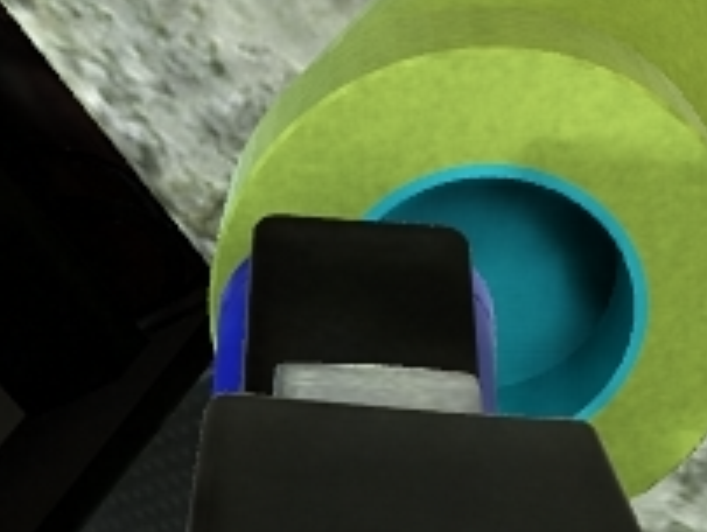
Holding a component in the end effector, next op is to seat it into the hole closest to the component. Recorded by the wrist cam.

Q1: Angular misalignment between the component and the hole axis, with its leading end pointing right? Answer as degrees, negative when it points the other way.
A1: 1.7
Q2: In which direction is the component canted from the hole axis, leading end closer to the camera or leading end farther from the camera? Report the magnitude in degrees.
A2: 20.0° closer
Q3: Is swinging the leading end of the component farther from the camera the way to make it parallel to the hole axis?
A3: Yes
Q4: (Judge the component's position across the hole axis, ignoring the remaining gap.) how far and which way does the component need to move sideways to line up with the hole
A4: 14.7 mm right
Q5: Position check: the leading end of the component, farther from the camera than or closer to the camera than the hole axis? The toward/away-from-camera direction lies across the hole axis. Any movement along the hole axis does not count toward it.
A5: Closer
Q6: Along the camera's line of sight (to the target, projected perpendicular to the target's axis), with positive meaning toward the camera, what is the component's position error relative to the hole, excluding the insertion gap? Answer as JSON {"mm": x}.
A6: {"mm": 4.7}
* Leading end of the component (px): [356, 319]
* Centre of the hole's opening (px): [484, 316]
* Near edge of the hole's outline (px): [478, 177]
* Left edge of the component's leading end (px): [220, 324]
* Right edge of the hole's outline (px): [634, 307]
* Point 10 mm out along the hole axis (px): [489, 356]
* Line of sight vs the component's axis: 46.8°
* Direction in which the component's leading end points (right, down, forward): [0.02, -0.73, 0.68]
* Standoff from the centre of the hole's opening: 8.0 mm
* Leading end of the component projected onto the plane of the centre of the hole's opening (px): [357, 288]
